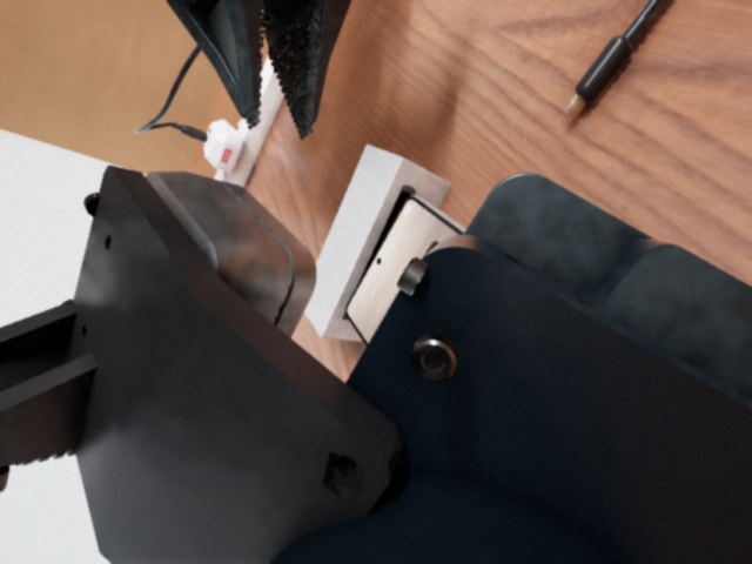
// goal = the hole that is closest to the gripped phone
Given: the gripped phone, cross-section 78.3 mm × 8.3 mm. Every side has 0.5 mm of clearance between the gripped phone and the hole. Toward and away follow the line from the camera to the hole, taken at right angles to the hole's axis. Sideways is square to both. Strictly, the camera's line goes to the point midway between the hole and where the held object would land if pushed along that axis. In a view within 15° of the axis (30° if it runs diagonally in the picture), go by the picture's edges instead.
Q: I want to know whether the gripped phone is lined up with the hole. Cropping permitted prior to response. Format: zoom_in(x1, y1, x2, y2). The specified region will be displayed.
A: zoom_in(230, 110, 520, 400)
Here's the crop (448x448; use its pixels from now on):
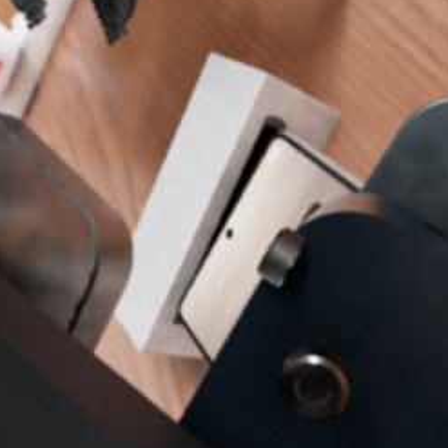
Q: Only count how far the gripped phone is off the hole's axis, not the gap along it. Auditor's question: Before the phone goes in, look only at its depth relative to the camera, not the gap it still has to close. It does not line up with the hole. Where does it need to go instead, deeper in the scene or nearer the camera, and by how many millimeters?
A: Deeper in the scene, 5.0 mm
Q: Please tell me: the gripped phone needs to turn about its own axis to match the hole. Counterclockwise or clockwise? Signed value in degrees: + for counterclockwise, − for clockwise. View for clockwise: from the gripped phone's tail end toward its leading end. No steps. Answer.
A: 0
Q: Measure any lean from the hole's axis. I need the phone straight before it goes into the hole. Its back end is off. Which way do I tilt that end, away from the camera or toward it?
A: Toward the camera.
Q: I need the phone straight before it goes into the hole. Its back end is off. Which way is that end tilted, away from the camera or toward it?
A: Away from the camera.
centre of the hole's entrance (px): [228, 226]
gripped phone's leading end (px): [229, 226]
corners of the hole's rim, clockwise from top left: [264, 123], [283, 132], [195, 319], [175, 316]
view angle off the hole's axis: 39°
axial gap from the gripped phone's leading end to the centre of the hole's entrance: 6.7 mm
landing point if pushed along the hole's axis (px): [220, 218]
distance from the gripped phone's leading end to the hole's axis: 5.0 mm
